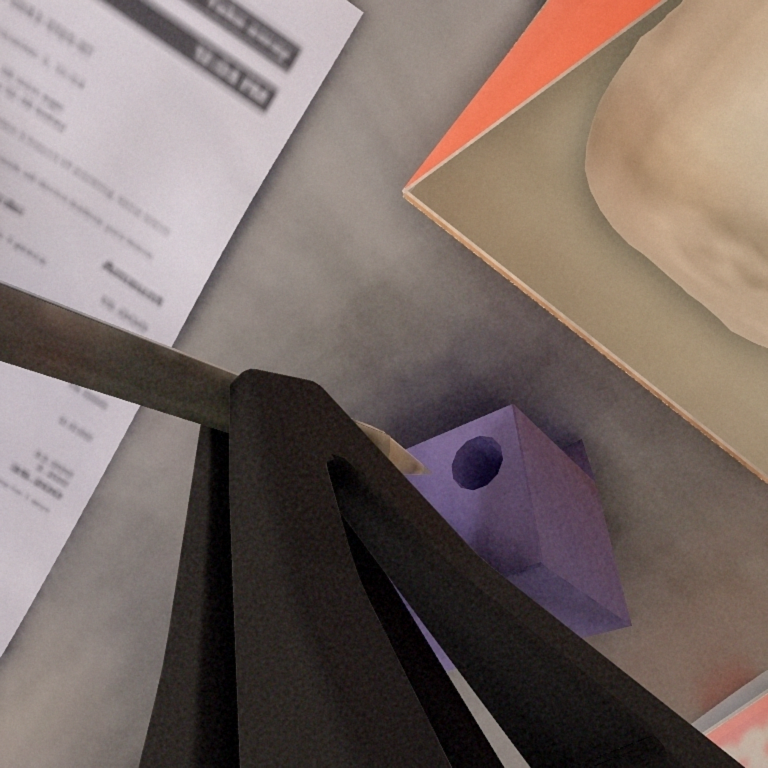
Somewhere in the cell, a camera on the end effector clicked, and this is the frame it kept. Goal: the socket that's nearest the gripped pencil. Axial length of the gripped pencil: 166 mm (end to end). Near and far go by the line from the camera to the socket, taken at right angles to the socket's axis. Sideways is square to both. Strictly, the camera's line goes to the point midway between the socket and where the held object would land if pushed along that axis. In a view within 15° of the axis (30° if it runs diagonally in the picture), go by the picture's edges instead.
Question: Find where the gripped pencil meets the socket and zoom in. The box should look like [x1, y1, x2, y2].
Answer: [350, 370, 550, 570]
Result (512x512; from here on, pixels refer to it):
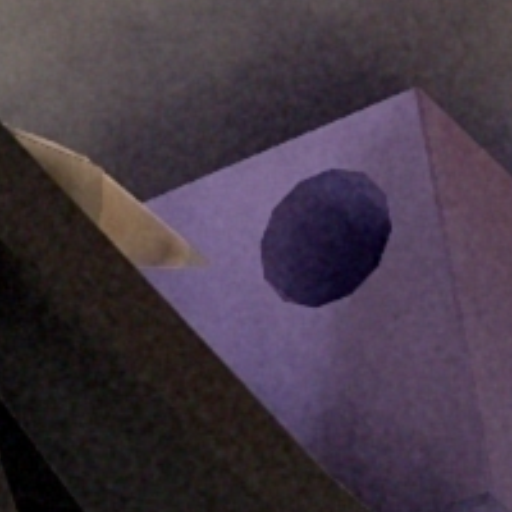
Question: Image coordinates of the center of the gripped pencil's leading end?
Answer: [214, 266]
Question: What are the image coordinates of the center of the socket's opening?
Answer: [324, 236]
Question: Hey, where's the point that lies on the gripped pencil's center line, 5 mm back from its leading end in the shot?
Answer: [168, 250]
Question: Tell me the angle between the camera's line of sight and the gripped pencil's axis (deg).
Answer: 40°
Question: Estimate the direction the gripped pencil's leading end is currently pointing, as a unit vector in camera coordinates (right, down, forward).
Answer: [0.65, 0.30, 0.69]
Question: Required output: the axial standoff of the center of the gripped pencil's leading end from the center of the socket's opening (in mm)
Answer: 6.0 mm
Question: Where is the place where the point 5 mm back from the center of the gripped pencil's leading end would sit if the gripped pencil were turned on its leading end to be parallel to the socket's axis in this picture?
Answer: [173, 236]
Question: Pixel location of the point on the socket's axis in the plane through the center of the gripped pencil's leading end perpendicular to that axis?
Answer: [278, 200]
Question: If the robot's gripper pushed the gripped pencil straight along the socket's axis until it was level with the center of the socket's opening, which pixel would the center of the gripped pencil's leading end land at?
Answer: [261, 299]
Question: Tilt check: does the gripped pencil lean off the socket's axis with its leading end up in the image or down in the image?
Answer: up
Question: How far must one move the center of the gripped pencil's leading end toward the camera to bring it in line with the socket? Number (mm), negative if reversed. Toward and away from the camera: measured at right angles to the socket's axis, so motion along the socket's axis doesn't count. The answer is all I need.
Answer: +1.1
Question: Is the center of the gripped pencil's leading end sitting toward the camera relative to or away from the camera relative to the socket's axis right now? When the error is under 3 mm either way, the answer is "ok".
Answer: ok
